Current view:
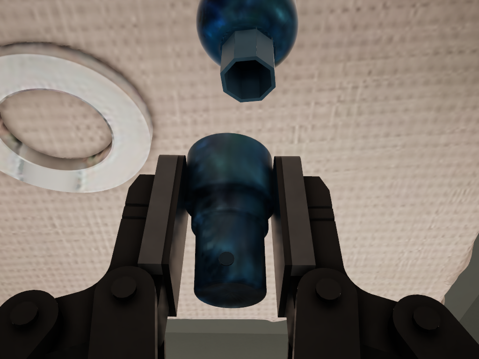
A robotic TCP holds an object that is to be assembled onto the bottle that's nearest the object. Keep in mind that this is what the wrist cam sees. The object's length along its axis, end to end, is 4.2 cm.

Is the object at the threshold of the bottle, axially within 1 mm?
No
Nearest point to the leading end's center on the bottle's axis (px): (248, 152)
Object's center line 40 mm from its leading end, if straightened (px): (226, 280)
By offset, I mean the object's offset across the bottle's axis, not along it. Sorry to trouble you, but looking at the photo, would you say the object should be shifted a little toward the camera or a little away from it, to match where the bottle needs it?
toward
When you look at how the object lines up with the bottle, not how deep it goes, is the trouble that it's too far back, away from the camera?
Yes
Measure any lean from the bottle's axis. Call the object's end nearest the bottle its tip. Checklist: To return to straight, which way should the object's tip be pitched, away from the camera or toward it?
The tip should be pitched 5.0° away from the camera.
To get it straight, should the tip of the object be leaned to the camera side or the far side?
Lean it 5.0° to the far side.
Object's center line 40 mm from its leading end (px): (225, 288)
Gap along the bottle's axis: 34.0 mm
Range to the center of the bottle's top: 16.6 cm
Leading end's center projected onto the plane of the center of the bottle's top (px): (231, 87)
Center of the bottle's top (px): (248, 80)
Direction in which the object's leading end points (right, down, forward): [0.01, -0.79, 0.61]
